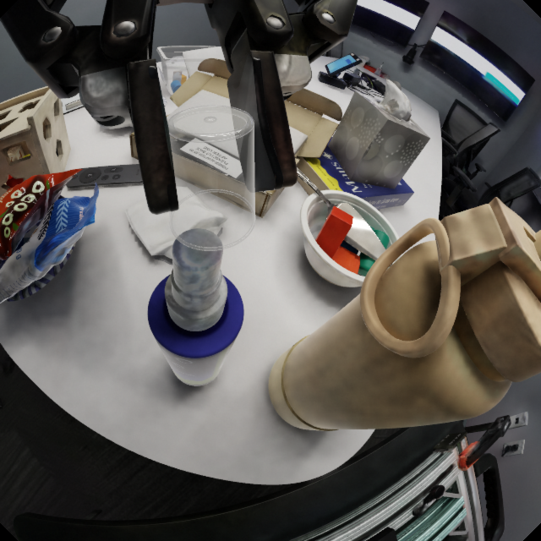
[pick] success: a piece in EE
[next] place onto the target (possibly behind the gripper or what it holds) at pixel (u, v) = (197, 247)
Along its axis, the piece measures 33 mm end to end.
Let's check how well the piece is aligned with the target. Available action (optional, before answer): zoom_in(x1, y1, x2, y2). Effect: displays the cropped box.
zoom_in(100, 70, 320, 290)
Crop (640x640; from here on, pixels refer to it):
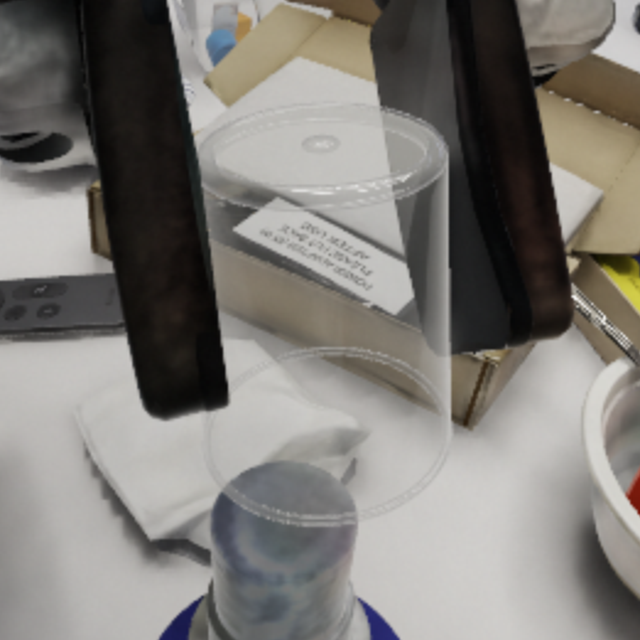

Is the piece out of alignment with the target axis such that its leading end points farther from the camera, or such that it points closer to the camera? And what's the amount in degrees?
3 degrees closer

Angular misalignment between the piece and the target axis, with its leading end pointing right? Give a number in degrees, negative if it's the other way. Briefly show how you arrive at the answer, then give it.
Leading end at (326, 429)
30 mm back along its center line: (320, 173)
If it were straight, that would be at (364, 183)
The difference has a component of 45.3 px left
At about 12.12 px/mm, that's 45.3 / 12.12 = 3.7 mm
Its upper end leans asin(3.7 / 30) = 7° that way, so its leading end points right
=> 7

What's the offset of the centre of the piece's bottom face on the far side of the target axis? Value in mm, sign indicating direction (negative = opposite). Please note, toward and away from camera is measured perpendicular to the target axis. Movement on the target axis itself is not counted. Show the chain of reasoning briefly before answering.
Leading end at (326, 429), target at (283, 515)
Gap along the axis ≈ 10.0 mm
Pushed straight on, it lands at (319, 486)
Its miss has a component of 31.4 px farther from the camera
Scale that way ≈ 6.78 px/mm
Offset = 31.4 / 6.78 = 4.6 mm
=> 4.6
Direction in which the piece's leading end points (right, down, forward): [-0.13, 0.56, 0.82]
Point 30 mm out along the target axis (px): (299, 305)
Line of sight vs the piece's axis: 46 degrees
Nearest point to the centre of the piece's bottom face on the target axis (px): (286, 458)
